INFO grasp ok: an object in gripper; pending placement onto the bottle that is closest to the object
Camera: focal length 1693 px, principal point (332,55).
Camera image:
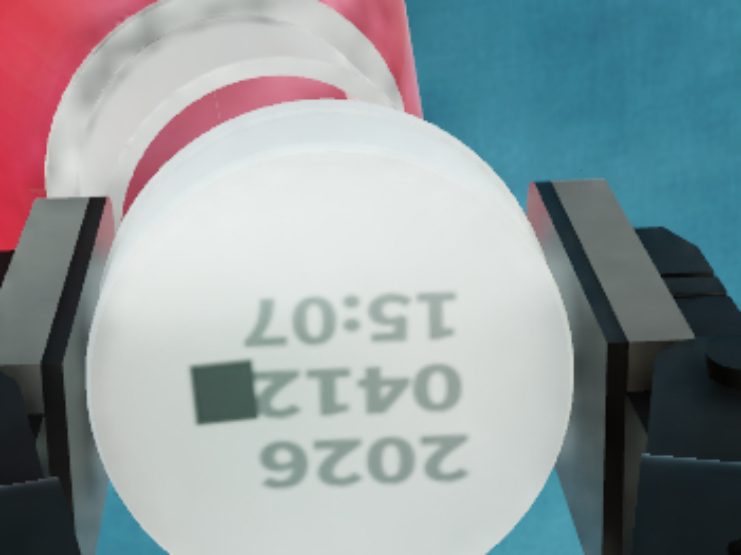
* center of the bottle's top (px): (270,220)
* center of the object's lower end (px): (325,318)
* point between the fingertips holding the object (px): (325,307)
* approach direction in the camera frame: [-0.28, -0.26, 0.92]
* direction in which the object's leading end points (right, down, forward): [-0.03, -0.17, 0.98]
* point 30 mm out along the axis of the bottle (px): (358,348)
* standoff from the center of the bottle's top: 19 mm
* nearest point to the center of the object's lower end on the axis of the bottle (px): (321,295)
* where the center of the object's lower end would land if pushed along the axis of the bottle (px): (273,241)
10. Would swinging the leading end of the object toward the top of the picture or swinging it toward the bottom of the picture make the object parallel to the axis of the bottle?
up
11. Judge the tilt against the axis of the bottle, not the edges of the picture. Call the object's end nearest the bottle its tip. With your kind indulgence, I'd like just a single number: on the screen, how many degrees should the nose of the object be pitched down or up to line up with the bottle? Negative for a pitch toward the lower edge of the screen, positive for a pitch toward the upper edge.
+6°
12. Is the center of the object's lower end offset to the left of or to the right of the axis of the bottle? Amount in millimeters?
0 mm
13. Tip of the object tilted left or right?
Right
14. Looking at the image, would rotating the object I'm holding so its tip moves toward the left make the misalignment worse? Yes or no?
No
